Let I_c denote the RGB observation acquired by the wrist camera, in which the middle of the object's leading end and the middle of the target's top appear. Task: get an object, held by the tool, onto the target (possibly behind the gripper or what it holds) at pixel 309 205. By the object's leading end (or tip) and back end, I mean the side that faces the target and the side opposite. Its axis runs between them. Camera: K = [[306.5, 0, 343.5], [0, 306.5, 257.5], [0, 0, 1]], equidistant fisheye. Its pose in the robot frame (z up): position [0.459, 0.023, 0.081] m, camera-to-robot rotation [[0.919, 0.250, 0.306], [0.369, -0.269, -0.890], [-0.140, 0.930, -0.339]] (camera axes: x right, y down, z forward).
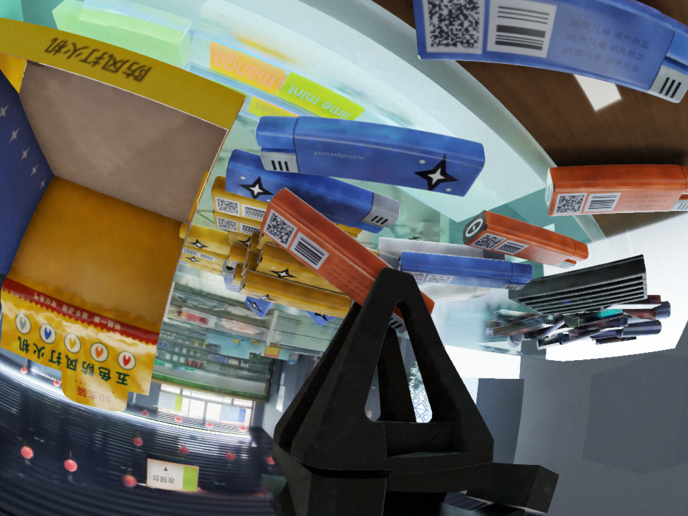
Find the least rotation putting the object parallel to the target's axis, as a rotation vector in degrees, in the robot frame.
[12, 26, 0]

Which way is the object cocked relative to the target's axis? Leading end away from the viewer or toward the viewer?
away

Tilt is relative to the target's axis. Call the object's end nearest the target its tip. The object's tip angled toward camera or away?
away

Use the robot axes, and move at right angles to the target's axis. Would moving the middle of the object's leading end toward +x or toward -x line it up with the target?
-x

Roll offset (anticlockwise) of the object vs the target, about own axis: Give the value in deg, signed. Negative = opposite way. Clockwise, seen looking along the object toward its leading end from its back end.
2

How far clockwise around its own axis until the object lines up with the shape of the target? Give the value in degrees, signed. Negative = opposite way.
2

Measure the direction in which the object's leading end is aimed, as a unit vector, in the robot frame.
[0.43, -0.21, -0.88]

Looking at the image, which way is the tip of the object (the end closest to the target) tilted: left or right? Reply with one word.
right

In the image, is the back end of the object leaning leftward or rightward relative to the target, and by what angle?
Leftward, 21°

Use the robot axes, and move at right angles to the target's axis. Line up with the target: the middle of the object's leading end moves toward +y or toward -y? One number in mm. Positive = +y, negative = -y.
-5.0

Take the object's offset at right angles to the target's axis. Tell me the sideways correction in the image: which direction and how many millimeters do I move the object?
Left, 23.2 mm

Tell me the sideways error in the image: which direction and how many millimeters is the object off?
Right, 23.2 mm

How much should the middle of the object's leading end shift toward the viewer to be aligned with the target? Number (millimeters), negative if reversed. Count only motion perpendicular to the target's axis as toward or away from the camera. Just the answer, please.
1.2
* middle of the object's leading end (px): (352, 256)
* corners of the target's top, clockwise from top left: (225, 167), (399, 221), (376, 237), (224, 192)
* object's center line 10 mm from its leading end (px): (342, 271)
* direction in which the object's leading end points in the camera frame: [0.44, -0.66, 0.61]
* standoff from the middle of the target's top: 21.0 mm
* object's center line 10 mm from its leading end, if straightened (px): (349, 277)
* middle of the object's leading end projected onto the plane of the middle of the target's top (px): (358, 215)
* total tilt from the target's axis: 28°
